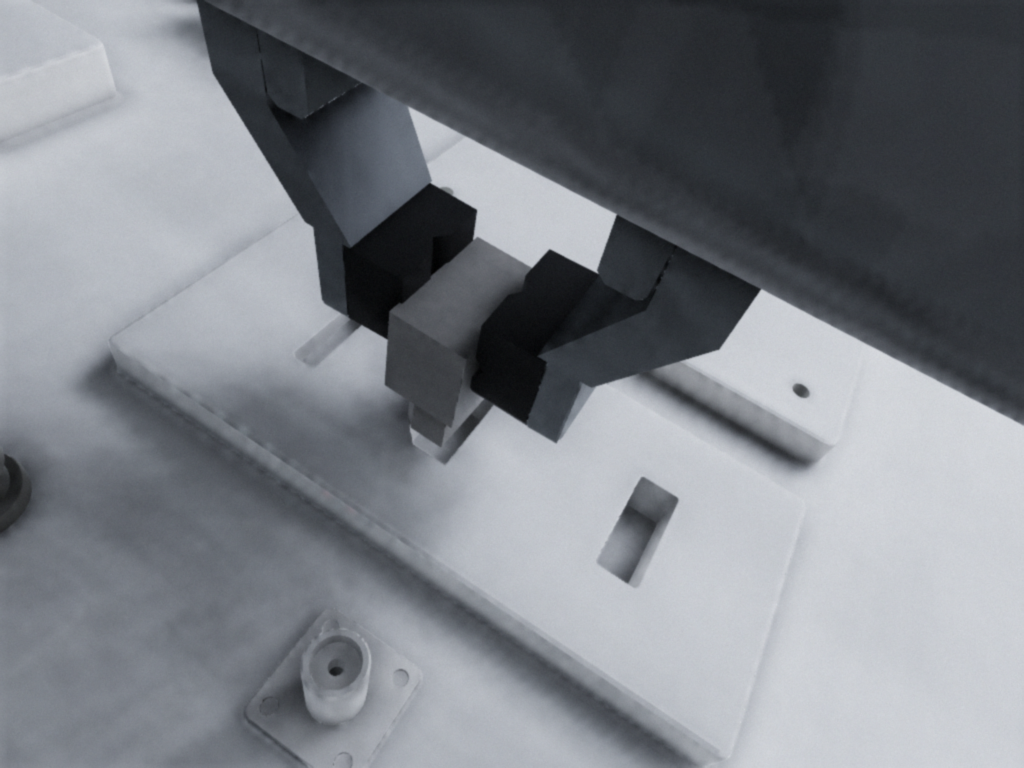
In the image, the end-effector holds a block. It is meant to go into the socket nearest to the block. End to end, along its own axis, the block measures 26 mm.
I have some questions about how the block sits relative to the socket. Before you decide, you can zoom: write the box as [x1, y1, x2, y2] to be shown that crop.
[340, 230, 600, 490]
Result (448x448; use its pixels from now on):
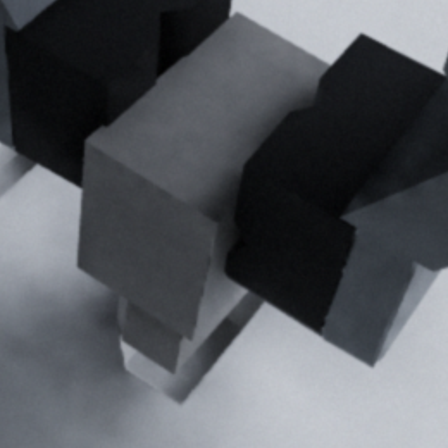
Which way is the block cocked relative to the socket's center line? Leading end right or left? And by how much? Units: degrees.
1 degree right
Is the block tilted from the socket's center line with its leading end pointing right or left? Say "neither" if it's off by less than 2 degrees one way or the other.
neither
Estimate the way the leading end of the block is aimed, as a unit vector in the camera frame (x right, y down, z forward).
[-0.19, 0.61, 0.77]
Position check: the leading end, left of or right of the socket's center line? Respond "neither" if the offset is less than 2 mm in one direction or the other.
neither
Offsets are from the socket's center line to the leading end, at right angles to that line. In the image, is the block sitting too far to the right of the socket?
No
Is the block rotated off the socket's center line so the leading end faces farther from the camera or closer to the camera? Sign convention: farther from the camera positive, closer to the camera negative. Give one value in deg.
0
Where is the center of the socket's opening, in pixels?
(193, 314)
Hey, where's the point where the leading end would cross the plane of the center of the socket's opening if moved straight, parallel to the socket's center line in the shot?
(183, 323)
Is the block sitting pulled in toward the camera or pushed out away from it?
Pulled in toward the camera, 1.3 mm.
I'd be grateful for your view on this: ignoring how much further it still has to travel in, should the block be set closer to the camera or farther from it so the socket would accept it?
farther
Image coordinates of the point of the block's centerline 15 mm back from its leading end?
(210, 196)
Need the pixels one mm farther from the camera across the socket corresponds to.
8.0
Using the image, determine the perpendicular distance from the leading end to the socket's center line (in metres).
0.0015
